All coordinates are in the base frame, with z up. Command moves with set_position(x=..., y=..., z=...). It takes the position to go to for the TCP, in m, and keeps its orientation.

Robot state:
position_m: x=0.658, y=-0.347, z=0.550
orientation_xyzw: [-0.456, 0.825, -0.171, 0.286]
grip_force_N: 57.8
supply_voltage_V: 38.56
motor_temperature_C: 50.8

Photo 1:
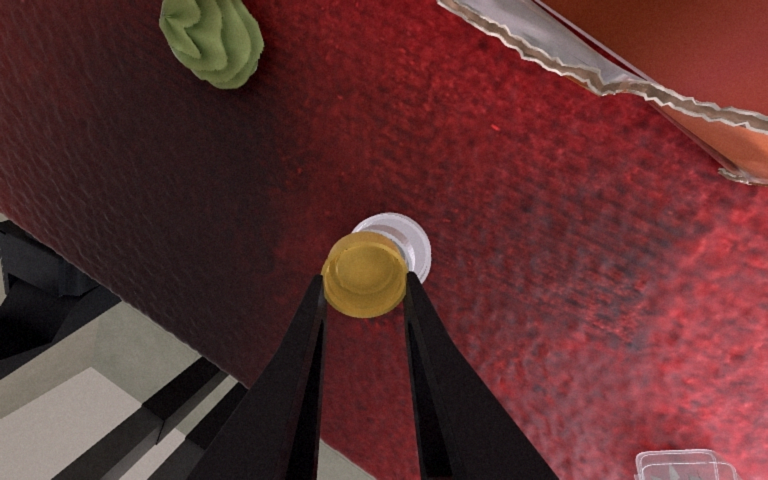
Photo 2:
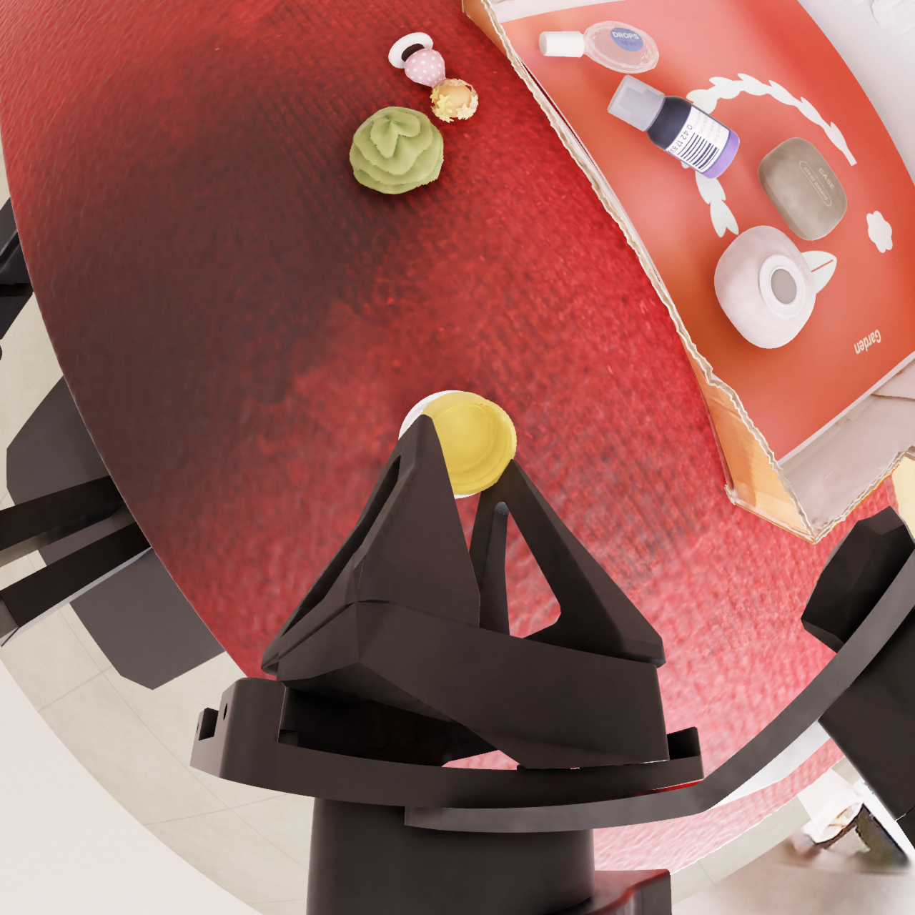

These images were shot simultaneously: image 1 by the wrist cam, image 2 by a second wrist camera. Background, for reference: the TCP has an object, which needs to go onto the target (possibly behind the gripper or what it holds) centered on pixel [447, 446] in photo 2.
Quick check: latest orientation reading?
[-0.456, 0.825, -0.171, 0.286]
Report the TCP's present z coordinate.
0.550
